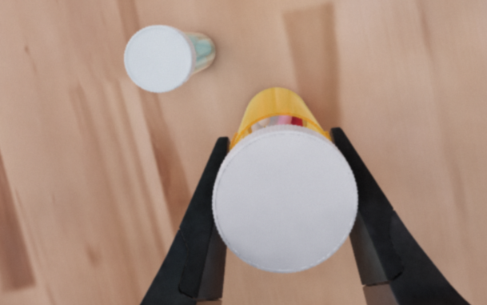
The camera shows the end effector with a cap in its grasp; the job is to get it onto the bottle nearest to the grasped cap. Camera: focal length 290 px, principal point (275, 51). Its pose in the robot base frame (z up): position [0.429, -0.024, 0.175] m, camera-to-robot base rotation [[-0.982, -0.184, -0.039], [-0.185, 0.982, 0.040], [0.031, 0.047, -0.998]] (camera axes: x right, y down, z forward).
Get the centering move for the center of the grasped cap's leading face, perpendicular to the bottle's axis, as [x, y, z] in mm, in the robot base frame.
[0.2, -1.9, 0.0]
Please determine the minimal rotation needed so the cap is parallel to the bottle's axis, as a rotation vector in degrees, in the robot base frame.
[0, 0, 0]
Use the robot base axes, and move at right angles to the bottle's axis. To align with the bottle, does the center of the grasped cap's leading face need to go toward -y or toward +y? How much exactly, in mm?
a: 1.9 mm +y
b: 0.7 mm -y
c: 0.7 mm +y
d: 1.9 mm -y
d
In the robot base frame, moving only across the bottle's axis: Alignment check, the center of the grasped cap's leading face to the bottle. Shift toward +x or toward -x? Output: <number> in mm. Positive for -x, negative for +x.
-0.2
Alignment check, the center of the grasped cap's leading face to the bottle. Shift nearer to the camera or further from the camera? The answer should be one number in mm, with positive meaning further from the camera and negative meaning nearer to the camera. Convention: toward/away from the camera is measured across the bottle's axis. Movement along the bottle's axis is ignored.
-1.9
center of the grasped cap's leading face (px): (284, 192)
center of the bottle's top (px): (282, 166)
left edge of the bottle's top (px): (228, 173)
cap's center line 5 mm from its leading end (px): (285, 200)
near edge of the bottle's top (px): (276, 112)
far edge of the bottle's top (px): (288, 218)
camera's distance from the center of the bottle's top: 12.0 cm
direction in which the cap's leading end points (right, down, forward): [-0.04, -0.04, 1.00]
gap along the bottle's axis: 15.4 mm
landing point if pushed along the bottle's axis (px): (282, 170)
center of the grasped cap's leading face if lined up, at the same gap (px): (285, 186)
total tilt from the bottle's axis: 0 deg
